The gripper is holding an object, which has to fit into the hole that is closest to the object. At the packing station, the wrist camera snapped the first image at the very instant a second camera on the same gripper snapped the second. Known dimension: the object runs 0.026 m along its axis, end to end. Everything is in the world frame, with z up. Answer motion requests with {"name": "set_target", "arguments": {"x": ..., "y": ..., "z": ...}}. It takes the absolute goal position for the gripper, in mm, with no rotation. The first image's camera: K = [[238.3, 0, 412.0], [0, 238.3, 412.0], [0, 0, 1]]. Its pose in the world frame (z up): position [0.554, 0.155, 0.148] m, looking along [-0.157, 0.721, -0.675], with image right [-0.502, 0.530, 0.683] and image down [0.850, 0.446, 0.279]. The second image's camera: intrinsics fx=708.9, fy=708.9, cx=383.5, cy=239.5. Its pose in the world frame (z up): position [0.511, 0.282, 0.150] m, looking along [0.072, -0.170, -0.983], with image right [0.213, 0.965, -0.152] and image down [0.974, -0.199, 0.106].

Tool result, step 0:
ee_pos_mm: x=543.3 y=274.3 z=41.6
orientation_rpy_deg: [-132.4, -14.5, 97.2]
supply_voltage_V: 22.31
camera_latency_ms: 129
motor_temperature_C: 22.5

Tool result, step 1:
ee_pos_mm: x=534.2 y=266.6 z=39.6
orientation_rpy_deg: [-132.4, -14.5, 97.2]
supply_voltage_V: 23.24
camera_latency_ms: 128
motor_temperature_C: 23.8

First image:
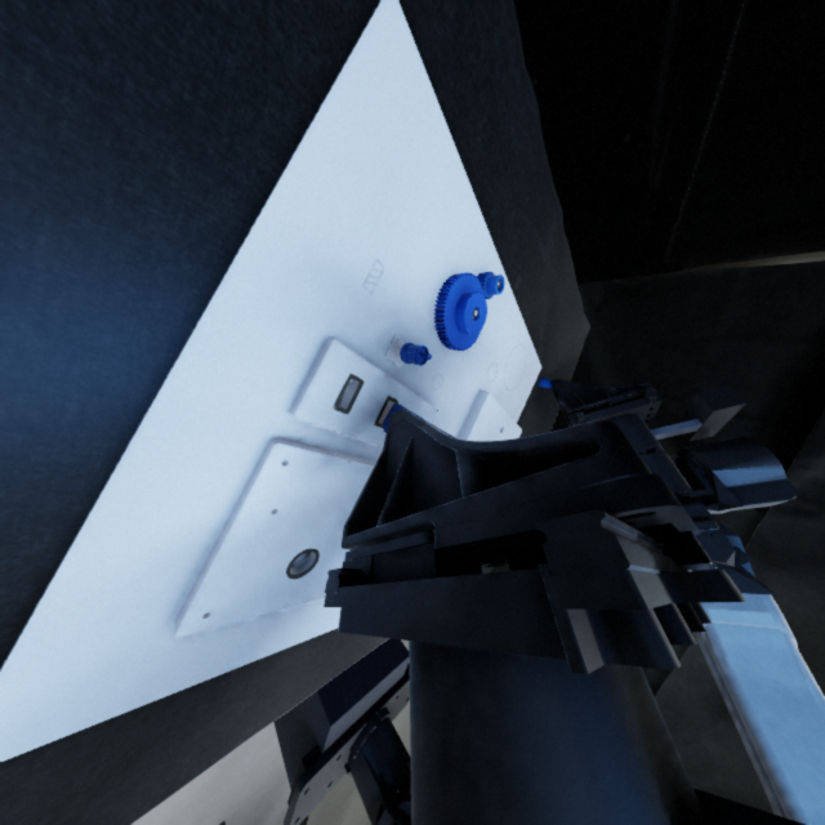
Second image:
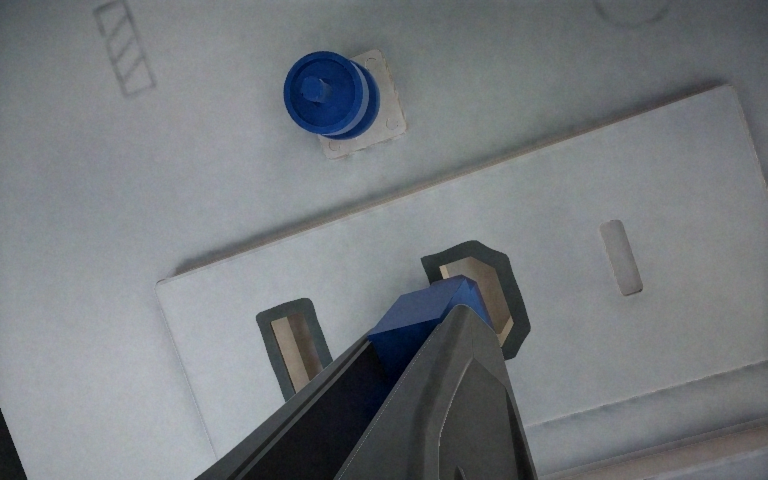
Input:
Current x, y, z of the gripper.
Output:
x=534.2 y=266.6 z=39.6
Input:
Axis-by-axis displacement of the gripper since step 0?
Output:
x=-9.1 y=-7.7 z=-2.0
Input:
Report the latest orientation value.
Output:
[-132.4, -14.5, 97.2]
